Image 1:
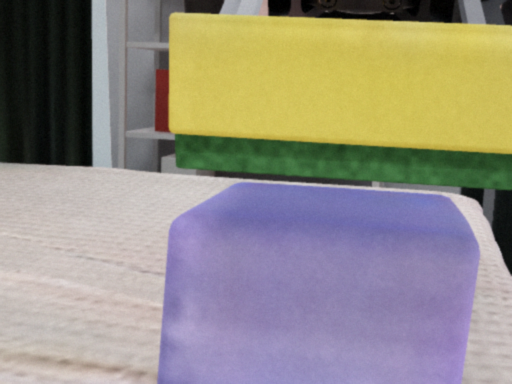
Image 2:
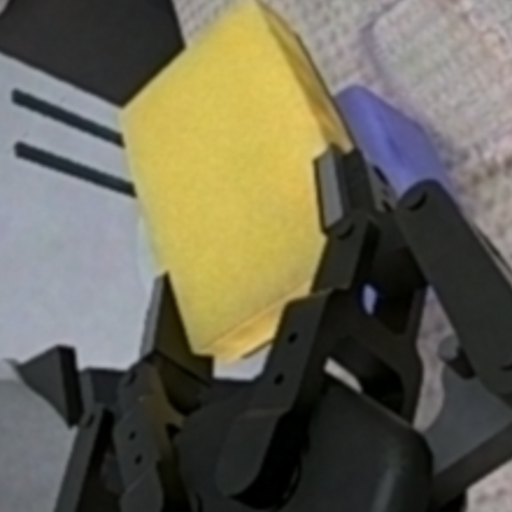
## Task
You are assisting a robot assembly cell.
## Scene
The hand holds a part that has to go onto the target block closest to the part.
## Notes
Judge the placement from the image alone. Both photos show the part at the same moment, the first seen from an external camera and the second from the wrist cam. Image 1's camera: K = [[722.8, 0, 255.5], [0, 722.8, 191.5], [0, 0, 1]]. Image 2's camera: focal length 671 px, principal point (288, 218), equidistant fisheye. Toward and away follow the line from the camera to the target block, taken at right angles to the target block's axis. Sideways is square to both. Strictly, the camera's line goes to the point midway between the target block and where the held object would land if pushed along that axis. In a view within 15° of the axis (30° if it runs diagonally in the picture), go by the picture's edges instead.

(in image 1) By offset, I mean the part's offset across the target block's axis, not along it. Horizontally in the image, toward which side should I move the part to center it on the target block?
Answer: The left.

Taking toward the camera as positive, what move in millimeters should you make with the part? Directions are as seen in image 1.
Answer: -5.2 mm

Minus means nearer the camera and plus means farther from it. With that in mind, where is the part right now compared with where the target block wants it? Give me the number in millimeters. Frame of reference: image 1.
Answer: -5.2 mm

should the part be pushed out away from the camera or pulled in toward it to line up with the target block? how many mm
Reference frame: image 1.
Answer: pushed out away from the camera, 5.2 mm
